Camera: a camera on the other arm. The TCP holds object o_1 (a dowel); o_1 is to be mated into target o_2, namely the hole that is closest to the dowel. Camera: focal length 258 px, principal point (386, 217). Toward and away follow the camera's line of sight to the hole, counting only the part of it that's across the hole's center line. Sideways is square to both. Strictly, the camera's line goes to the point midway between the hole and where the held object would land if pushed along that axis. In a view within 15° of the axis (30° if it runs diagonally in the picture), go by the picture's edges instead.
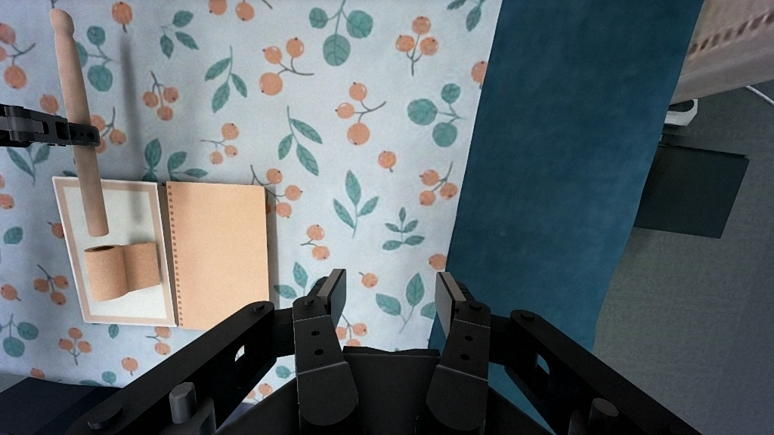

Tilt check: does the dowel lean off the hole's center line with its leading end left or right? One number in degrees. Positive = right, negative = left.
1
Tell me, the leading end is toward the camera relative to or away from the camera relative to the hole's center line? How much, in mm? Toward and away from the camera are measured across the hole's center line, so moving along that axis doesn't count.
Can't tell exactly from this view: somewhere between 12 mm toward and 10 mm away. I'd look again from closer, or from another side.
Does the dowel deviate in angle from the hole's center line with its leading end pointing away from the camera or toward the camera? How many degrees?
Away, 2°
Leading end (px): (99, 236)
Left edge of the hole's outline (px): (91, 249)
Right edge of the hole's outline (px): (114, 246)
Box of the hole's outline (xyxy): [91, 246, 114, 250]
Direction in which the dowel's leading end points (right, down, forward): [-0.06, 0.98, 0.20]
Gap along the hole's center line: 15 mm
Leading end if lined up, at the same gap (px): (101, 236)
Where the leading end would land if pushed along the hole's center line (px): (101, 248)
